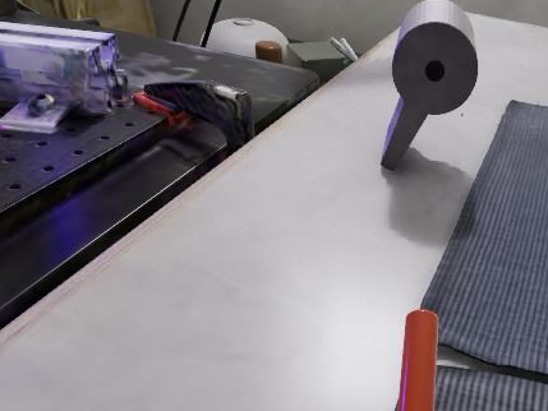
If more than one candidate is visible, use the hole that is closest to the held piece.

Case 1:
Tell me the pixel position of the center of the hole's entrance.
[434, 71]
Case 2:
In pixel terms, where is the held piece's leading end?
[422, 318]
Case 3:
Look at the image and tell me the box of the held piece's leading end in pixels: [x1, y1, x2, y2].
[405, 309, 438, 327]
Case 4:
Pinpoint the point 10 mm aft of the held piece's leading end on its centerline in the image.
[419, 352]
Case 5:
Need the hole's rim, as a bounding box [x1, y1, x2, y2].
[425, 60, 444, 81]
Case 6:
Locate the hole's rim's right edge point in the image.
[444, 71]
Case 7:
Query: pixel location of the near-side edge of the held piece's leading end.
[422, 309]
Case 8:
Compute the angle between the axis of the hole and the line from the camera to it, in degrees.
16 deg
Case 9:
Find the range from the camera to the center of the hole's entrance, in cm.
35.1 cm
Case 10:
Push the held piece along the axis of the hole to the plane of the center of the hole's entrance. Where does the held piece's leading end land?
[435, 58]
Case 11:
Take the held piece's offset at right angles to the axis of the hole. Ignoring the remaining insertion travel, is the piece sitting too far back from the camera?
No.
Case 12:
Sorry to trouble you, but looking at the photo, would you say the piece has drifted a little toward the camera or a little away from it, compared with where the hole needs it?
toward
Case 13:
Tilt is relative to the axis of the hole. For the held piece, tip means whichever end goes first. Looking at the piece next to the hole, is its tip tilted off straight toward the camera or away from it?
Its tip is tilted off toward the camera.
